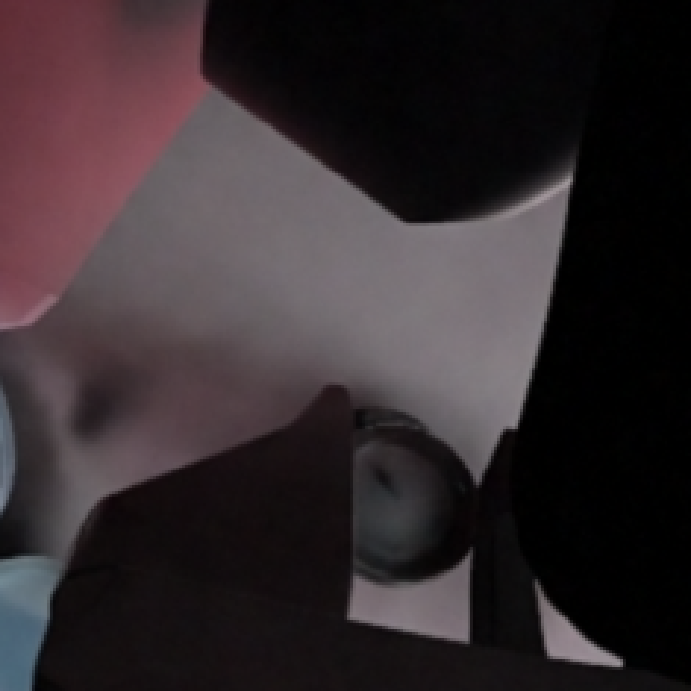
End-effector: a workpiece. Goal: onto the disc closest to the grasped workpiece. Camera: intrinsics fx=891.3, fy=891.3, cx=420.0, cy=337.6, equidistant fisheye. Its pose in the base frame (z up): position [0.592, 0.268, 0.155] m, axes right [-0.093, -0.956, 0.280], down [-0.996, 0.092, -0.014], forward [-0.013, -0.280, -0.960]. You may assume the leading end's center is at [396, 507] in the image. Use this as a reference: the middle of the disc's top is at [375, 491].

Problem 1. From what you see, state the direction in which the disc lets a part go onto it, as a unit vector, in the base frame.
[0.00, 0.00, -1.00]
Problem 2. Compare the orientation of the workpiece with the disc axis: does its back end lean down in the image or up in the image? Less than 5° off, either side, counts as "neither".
up
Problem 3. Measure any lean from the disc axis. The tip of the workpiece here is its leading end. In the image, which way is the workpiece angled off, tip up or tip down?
Tip down
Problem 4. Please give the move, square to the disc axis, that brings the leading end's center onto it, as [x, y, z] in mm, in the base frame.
[0.0, -0.3, 0.0]
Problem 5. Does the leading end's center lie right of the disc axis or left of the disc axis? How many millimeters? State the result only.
left, 0.3 mm
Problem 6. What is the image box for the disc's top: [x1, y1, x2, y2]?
[293, 409, 454, 572]
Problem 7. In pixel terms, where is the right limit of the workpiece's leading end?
[475, 503]
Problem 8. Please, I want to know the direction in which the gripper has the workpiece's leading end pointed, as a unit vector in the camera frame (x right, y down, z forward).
[-0.26, 0.48, 0.84]
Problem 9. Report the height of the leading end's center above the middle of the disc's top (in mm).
15.6 mm
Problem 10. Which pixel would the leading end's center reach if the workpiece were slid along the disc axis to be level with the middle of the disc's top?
[373, 492]
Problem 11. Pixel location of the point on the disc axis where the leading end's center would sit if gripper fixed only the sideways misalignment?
[398, 506]
